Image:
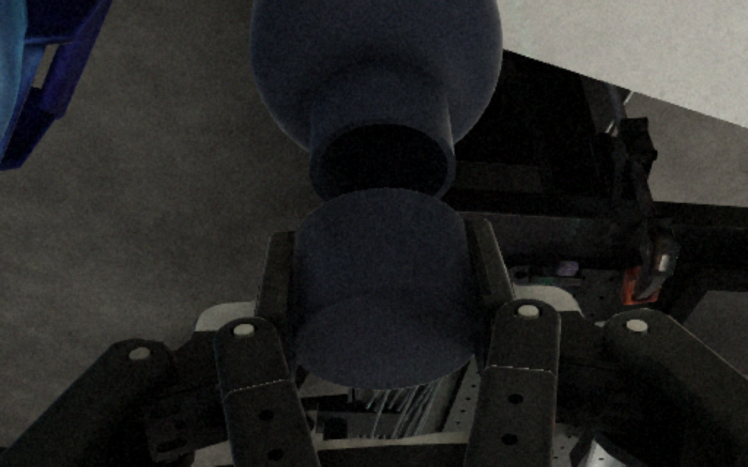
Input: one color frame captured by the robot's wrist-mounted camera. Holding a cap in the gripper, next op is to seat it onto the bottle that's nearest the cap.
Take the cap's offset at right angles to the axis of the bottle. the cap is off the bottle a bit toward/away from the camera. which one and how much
away, 6.7 mm

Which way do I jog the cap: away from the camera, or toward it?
toward

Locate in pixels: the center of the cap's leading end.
(380, 245)

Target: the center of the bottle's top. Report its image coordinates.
(382, 172)

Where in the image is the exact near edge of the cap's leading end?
(377, 185)

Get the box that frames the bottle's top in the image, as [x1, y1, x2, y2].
[309, 117, 455, 220]

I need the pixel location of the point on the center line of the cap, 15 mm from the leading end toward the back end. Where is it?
(383, 296)

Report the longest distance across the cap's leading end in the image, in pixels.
176

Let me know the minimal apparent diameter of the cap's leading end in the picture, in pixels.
109

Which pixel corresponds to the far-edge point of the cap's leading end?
(383, 295)

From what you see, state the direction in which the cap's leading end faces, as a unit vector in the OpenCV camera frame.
[-0.05, -0.77, 0.63]

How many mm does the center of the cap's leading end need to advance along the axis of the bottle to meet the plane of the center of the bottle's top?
17.8 mm

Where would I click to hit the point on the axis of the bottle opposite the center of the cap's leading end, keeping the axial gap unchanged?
(385, 226)

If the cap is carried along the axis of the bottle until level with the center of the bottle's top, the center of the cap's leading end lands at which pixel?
(378, 191)
